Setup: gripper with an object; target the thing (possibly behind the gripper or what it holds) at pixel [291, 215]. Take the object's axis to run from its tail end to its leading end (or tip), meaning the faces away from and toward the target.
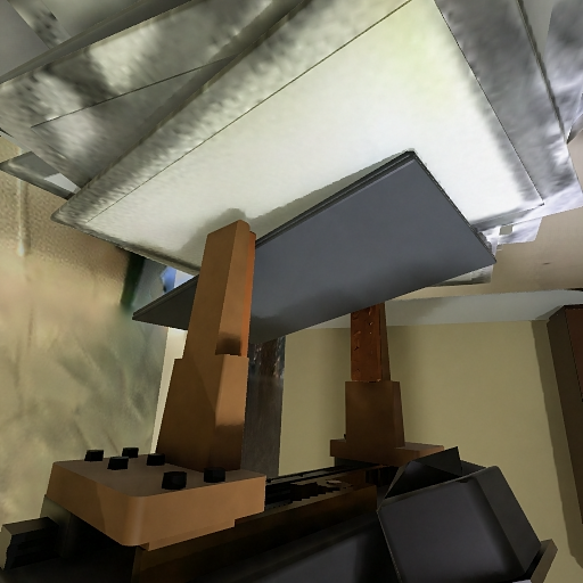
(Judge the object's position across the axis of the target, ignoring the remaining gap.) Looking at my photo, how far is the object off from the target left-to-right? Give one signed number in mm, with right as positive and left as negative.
+3.7 mm

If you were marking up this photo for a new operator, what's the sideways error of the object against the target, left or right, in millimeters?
Right, 3.7 mm

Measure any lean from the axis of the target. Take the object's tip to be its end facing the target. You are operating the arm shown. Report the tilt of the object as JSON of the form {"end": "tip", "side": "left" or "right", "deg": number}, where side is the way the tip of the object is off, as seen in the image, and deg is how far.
{"end": "tip", "side": "left", "deg": 7.1}

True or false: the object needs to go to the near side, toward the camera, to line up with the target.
True

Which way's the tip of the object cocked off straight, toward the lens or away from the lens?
Away

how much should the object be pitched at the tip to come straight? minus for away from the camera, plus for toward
+6.3°
